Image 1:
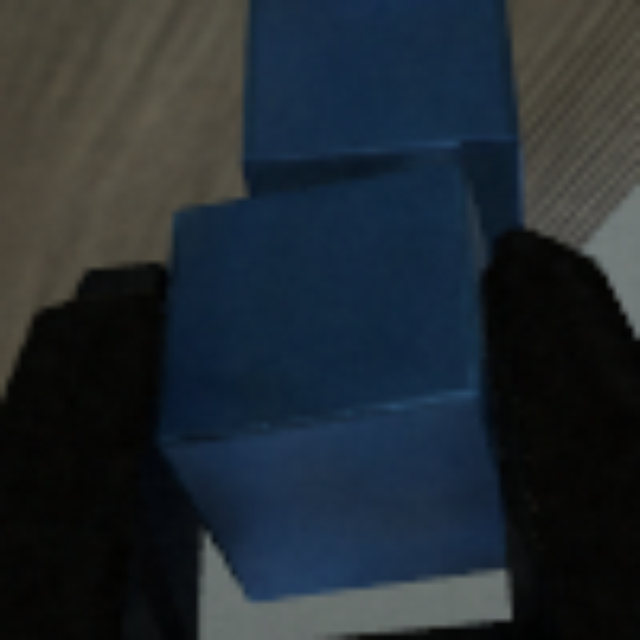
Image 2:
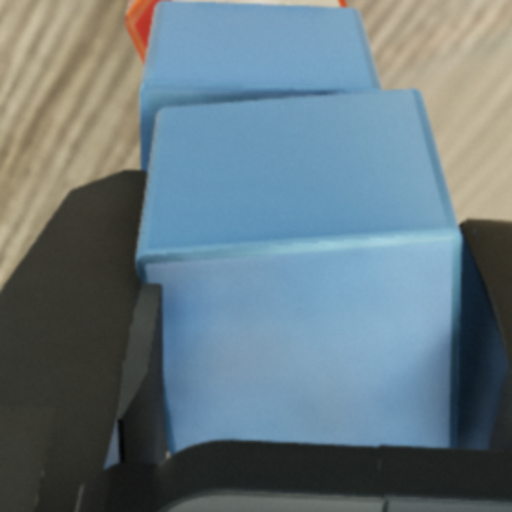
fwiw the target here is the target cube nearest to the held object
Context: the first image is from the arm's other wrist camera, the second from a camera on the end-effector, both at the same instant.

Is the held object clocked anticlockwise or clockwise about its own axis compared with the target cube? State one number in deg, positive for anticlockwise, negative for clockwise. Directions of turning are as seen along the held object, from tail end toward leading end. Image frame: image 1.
7
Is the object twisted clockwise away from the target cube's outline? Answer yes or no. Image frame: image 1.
No
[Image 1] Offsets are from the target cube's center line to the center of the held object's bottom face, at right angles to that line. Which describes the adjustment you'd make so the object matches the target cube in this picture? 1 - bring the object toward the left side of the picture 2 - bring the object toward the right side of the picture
2
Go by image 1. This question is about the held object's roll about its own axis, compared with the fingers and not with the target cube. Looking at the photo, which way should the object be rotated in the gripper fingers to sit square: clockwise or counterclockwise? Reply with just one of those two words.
clockwise
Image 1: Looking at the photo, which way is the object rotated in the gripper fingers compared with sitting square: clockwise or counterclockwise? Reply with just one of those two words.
counterclockwise
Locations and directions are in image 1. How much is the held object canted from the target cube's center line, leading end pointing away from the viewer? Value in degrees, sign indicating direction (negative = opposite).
4
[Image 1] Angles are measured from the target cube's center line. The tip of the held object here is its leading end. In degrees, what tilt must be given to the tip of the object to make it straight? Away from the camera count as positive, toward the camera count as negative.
-4°
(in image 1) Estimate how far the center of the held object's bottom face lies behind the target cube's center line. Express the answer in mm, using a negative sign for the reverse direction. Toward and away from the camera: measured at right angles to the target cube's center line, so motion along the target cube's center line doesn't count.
1
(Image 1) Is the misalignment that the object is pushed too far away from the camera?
Yes
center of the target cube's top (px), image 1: [390, 243]
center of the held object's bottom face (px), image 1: [349, 279]
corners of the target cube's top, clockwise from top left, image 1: [234, 161], [523, 139], [526, 314], [276, 332]
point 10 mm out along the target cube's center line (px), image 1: [392, 319]
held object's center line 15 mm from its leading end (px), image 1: [350, 392]
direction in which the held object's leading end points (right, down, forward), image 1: [-0.01, -0.77, 0.64]
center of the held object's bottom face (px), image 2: [297, 208]
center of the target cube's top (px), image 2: [257, 199]
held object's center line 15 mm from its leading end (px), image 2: [302, 284]
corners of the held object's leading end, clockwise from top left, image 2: [155, 103], [425, 84], [422, 301], [186, 316]
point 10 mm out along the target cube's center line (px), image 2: [259, 241]
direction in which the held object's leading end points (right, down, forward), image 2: [-0.01, -0.59, 0.81]
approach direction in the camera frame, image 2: [-0.02, -0.53, 0.85]
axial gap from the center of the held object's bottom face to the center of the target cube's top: 4 mm
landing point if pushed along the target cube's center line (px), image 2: [295, 193]
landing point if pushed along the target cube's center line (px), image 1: [348, 251]
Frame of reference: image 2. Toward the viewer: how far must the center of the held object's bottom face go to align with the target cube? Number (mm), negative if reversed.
0
